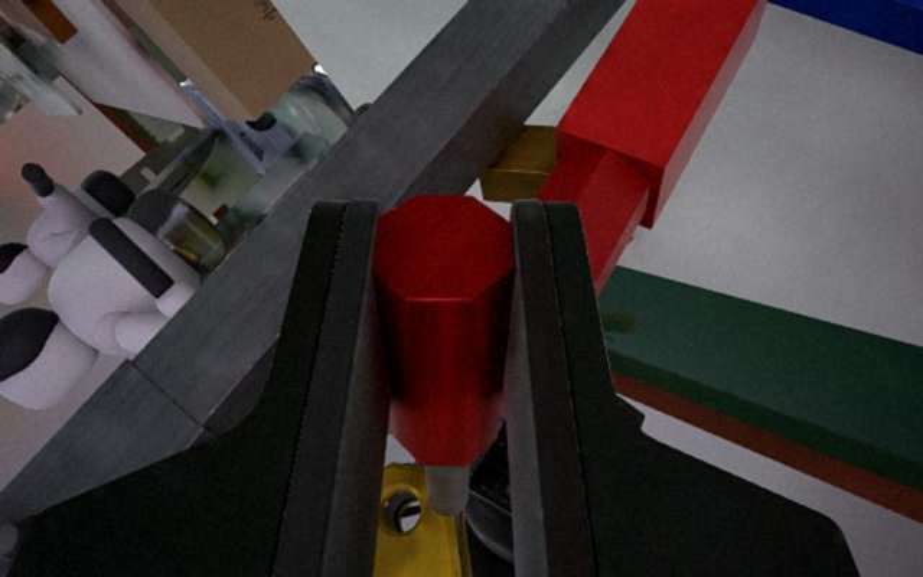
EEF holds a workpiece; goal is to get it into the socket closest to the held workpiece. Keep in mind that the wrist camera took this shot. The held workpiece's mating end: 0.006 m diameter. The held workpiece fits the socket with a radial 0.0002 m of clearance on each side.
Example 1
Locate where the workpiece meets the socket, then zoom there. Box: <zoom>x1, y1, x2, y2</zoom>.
<zoom>360, 367, 570, 577</zoom>
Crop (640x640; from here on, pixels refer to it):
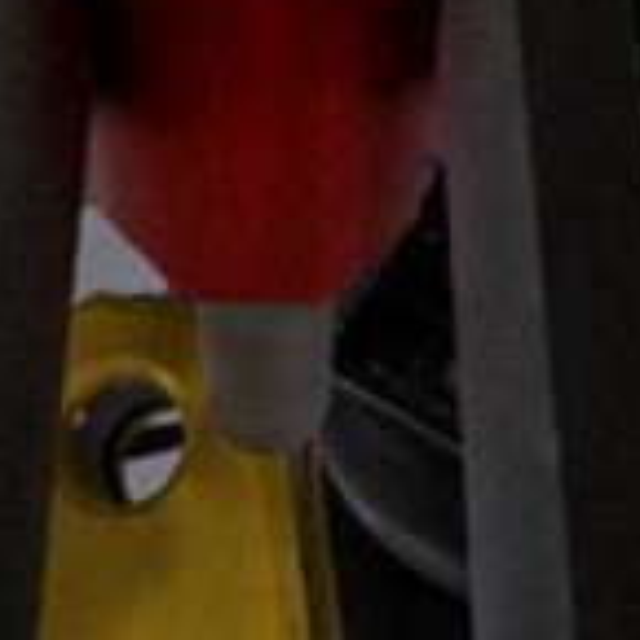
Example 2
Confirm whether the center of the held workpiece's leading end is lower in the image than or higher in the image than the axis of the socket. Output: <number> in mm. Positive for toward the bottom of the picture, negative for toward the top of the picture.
-0.6
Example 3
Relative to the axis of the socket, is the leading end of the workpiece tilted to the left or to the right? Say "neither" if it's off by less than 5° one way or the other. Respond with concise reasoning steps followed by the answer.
Leading end at (268, 413)
30 mm back along its center line: (260, 108)
If it were straight, that would be at (137, 281)
The difference has a component of 112.4 px to the right
At about 27.35 px/mm, that's 112.4 / 27.35 = 4.1 mm
Its rear end leans asin(4.1 / 30) = 8° that way, so its leading end points to the left
Answer: left
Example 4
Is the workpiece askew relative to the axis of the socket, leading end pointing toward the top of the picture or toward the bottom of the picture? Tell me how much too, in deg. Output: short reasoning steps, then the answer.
Leading end at (268, 413)
30 mm back along its center line: (260, 108)
If it were straight, that would be at (137, 281)
The difference has a component of 176.5 px toward the top of the picture
At about 27.34 px/mm, that's 176.5 / 27.34 = 6.5 mm
Its rear end leans asin(6.5 / 30) = 13° that way, so its leading end points toward the bottom of the picture
Answer: down, 13°
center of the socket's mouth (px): (118, 436)
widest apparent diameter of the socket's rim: 136 px
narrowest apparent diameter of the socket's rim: 123 px
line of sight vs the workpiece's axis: 21°
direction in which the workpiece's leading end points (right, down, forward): [-0.01, 0.64, 0.77]
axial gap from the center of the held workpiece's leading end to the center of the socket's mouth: 2.7 mm
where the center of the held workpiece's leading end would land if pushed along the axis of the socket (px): (276, 421)
